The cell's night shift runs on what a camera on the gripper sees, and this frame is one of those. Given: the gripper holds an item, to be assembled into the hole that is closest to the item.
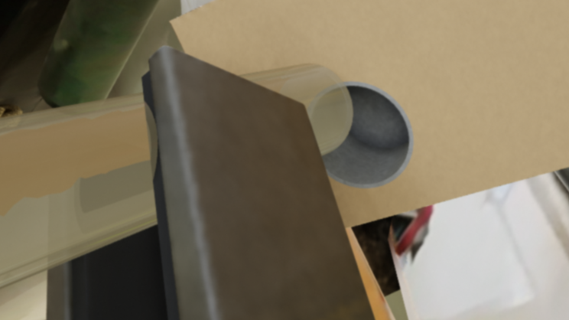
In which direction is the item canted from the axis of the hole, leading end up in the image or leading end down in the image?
Down

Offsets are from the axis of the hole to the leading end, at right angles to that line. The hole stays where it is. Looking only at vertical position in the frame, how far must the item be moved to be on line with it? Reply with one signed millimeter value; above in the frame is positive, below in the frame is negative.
-6 mm

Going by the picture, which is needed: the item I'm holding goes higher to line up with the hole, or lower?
lower

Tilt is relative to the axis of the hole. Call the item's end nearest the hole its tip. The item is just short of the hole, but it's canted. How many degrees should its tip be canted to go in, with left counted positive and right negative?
+9.4°

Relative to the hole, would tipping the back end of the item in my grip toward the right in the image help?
Yes

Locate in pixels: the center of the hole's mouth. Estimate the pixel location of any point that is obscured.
(357, 135)

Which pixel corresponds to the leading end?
(311, 109)

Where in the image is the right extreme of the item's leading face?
(353, 116)

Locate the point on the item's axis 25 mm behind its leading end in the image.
(244, 128)

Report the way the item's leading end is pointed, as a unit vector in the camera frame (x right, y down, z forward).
[0.47, -0.07, 0.88]

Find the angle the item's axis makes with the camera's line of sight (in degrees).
29.9°

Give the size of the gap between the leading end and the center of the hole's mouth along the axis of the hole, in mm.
4 mm

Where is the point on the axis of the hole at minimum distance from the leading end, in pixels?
(352, 142)

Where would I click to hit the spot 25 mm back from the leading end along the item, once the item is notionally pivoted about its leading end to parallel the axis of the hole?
(264, 158)

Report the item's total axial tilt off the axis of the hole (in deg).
14.7°
